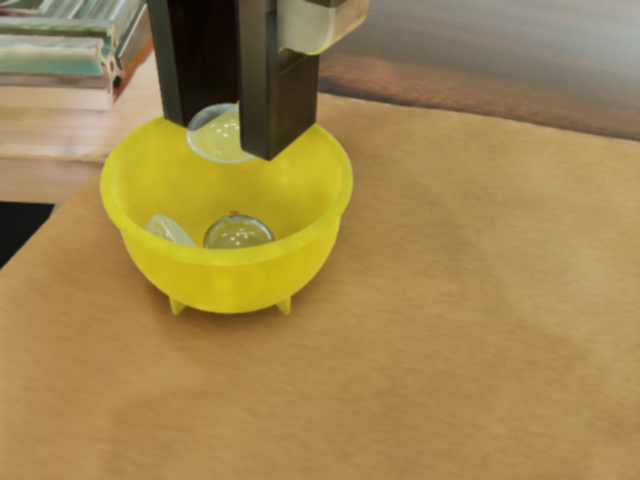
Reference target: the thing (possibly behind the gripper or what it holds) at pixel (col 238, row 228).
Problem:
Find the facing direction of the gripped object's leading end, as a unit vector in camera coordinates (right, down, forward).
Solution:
[-0.06, 0.71, 0.70]

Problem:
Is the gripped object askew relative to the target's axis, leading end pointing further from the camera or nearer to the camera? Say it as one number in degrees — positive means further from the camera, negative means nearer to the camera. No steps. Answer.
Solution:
0

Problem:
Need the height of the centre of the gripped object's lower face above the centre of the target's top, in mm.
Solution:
25.6 mm

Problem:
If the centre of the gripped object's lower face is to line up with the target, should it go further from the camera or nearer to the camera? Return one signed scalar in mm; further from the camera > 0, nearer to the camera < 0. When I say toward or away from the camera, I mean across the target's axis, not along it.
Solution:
-3.2

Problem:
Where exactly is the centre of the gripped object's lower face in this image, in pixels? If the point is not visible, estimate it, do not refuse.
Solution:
(229,143)

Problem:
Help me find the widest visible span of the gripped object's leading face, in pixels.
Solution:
83 px

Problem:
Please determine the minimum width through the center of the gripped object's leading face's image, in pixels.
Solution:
48 px

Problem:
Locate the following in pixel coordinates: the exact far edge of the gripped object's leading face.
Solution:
(228,120)

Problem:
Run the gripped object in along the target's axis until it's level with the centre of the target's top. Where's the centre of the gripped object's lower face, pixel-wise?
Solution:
(235,220)
